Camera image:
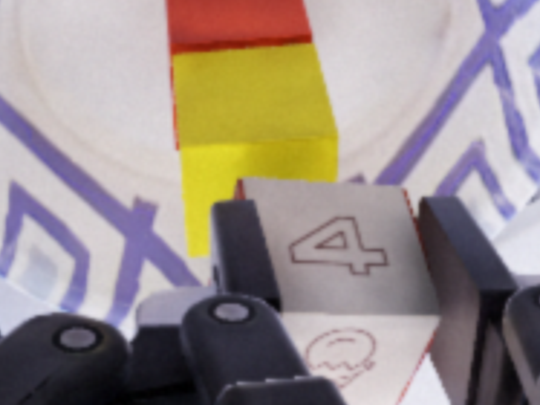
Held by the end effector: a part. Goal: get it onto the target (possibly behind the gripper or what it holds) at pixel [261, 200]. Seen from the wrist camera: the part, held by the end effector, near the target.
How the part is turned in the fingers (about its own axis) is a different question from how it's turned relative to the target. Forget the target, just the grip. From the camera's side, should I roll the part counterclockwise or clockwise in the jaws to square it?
counterclockwise

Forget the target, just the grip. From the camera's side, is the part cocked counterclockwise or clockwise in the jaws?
clockwise

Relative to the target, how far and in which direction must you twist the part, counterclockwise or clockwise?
Twist it 13° counterclockwise.

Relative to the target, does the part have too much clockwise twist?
Yes.

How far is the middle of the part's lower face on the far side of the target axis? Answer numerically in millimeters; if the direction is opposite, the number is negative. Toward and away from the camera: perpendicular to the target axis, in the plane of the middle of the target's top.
-3.9

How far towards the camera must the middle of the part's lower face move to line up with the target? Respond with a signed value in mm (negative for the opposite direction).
-3.9

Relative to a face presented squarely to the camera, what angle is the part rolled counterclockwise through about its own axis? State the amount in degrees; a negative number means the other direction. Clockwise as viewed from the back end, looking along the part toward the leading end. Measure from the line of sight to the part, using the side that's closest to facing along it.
-22
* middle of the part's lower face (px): (303, 238)
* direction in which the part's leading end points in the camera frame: [-0.04, -0.55, 0.84]
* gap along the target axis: 14.9 mm
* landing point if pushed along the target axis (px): (292, 180)
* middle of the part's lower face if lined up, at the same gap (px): (270, 259)
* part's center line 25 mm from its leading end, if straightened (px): (324, 350)
